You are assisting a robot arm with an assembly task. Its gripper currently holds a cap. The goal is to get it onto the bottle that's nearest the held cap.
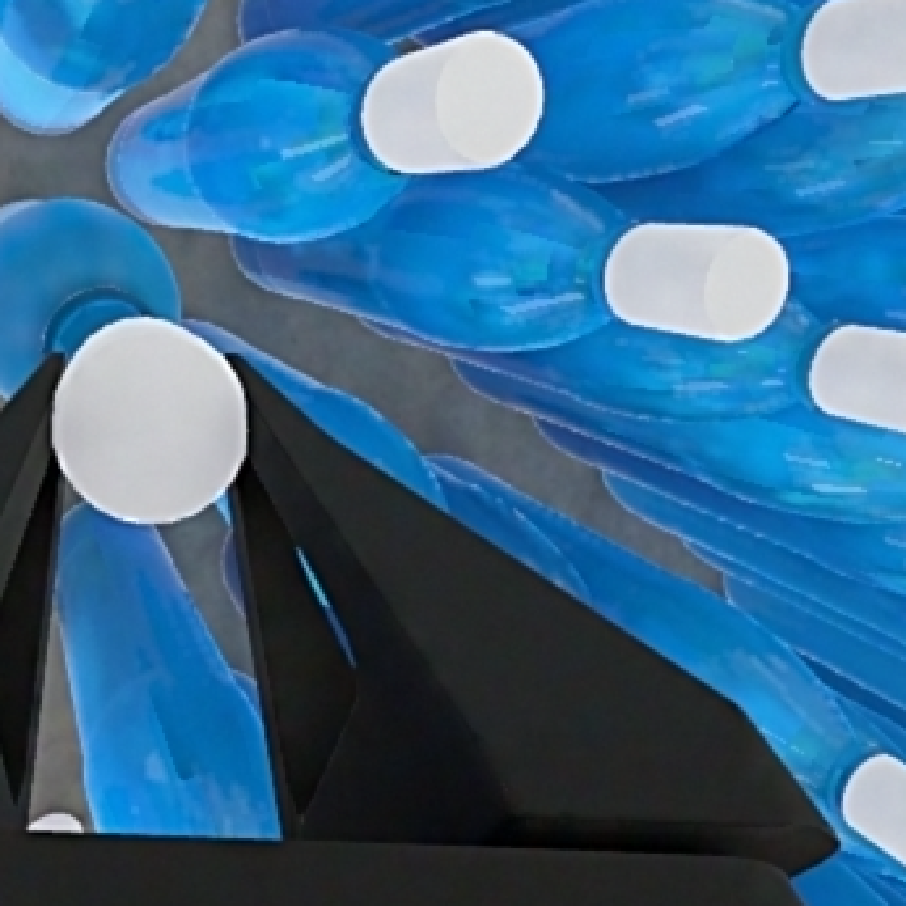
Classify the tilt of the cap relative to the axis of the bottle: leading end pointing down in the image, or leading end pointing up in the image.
down
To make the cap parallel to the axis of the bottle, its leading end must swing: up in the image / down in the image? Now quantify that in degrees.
up, 8°
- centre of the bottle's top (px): [125, 375]
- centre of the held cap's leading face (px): [142, 397]
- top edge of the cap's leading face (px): [142, 317]
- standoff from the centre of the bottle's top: 15 mm
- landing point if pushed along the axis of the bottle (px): [124, 374]
